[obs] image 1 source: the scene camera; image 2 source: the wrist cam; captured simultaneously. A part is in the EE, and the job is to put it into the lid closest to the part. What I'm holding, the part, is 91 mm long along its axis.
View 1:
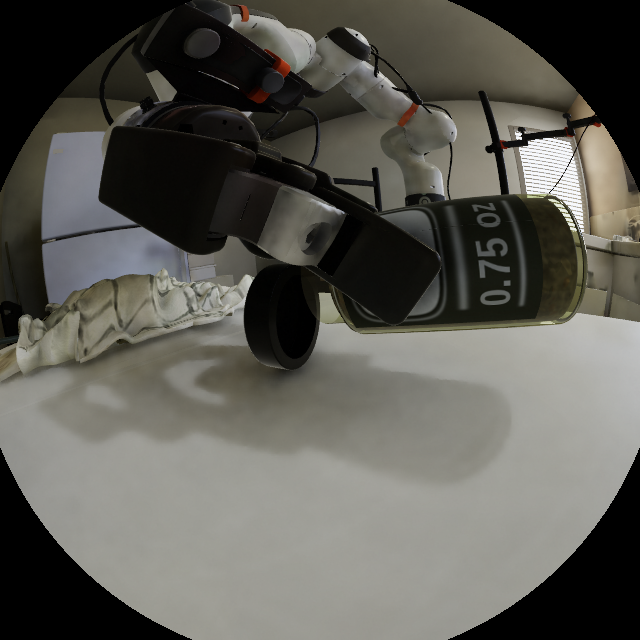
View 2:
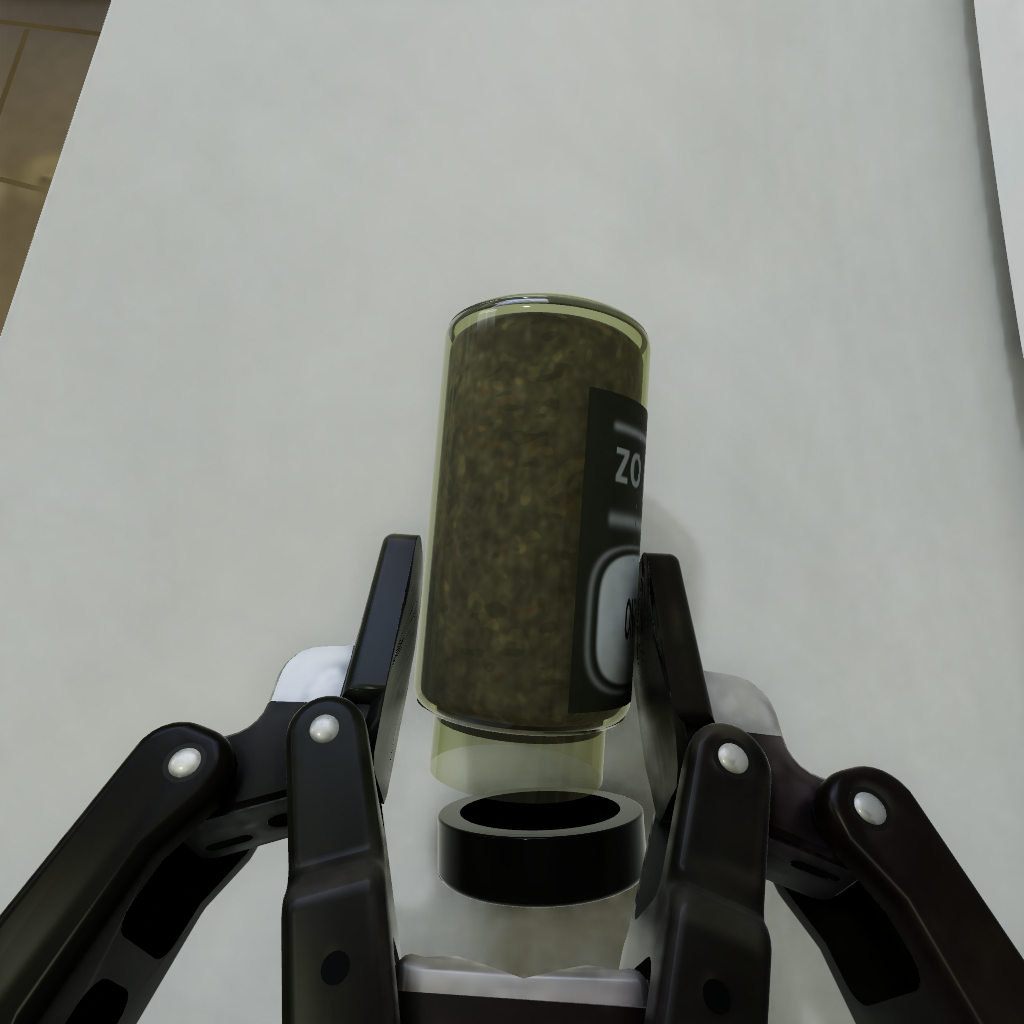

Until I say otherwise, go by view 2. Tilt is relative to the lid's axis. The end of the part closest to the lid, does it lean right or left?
It leans left.

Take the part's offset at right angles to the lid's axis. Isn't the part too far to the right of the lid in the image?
No

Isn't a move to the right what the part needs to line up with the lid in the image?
Yes

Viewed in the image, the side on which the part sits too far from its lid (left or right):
Left

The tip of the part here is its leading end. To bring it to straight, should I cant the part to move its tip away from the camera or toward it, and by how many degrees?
Tip toward the camera, 8°

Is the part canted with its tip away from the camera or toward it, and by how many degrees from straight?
Tip away from the camera, 8°

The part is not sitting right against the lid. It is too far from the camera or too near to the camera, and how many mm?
Too near to the camera, by 14.2 mm.
